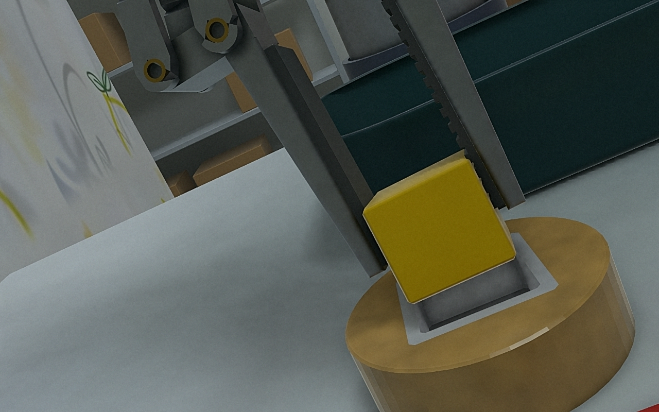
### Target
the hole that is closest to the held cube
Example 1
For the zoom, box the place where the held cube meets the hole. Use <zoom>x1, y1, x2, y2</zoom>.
<zoom>360, 142, 630, 412</zoom>
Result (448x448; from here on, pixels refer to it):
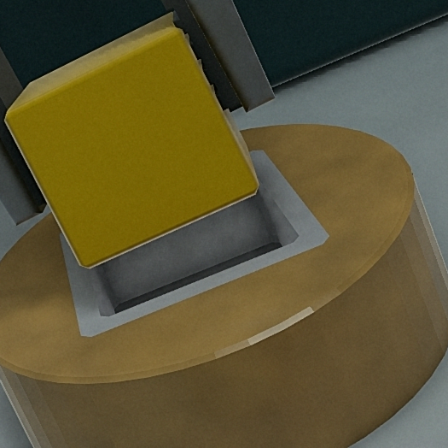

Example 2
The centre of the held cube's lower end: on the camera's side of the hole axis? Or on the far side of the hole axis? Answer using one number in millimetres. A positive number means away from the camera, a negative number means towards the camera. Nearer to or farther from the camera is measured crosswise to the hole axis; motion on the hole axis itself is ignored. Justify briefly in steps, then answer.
Bottom at (170, 208), hole at (179, 235)
Gap along the axis ≈ 6.0 mm
Pushed straight in, it lands at (184, 239)
Its miss has a component of 5.9 px towards the camera
Scale that way ≈ 2.79 px/mm
Offset = 5.9 / 2.79 = 2.1 mm
So: -2.1

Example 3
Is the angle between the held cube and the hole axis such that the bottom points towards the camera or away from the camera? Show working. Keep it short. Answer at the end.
If it were straight, the held cube would be seen about 65° from end-on
It's seen about 77° from end-on
Its back end leans 77 - 65 = 12° away from the camera, so its bottom points towards the camera
So: towards

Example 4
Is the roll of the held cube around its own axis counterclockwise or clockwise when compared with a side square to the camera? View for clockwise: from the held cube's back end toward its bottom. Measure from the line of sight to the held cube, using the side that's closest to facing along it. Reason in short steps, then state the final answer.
Across its bottom, its midline runs from (89, 245) to (255, 169)
Square to the camera, that would run from (89, 247) to (254, 167)
So it's rolled about 7° clockwise
So: clockwise

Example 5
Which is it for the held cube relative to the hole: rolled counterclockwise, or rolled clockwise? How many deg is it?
clockwise, 6°

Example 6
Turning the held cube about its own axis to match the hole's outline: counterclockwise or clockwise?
counterclockwise

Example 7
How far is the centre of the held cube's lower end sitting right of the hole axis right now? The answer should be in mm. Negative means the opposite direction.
0.4

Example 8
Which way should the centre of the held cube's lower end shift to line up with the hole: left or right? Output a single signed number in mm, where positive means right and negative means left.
-0.4

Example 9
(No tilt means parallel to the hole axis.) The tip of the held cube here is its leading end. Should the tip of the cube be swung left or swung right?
It should be swung left.
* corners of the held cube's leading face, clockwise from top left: (95, 220), (249, 149), (263, 193), (82, 274)
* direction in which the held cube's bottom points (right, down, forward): [0.46, 0.88, 0.06]
